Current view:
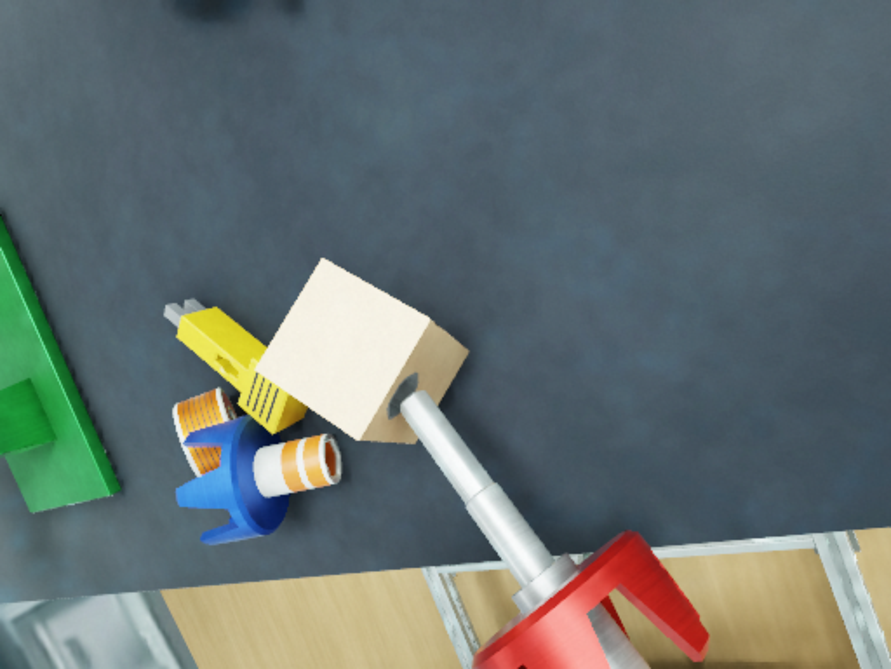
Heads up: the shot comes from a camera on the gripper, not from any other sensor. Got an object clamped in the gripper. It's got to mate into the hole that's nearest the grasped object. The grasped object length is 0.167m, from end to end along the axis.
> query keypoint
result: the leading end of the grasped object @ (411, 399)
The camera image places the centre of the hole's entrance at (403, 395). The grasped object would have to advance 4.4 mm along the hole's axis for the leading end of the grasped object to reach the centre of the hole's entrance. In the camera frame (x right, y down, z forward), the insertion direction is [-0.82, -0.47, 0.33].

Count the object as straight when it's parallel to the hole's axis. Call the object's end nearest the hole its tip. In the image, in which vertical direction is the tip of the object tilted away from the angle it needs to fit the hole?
Up
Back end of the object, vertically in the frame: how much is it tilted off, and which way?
20°, down
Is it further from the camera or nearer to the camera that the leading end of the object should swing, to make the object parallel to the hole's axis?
nearer
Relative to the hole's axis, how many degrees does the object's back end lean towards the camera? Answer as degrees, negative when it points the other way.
+3
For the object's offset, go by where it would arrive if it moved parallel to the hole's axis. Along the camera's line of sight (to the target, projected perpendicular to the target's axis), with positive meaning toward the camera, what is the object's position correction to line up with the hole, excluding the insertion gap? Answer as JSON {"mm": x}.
{"mm": -4}
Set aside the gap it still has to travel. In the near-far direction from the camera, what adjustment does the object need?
Move it farther from the camera.
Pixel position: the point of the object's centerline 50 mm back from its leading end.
(506, 529)
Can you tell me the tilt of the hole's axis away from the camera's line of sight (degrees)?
71°
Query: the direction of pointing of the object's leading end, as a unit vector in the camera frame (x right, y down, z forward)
[-0.58, -0.71, 0.40]
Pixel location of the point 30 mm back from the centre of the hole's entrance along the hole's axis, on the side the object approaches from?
(478, 443)
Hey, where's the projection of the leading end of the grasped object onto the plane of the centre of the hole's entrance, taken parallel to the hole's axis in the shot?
(401, 392)
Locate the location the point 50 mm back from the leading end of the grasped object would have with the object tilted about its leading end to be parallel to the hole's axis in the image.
(546, 483)
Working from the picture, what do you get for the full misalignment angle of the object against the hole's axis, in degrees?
20°
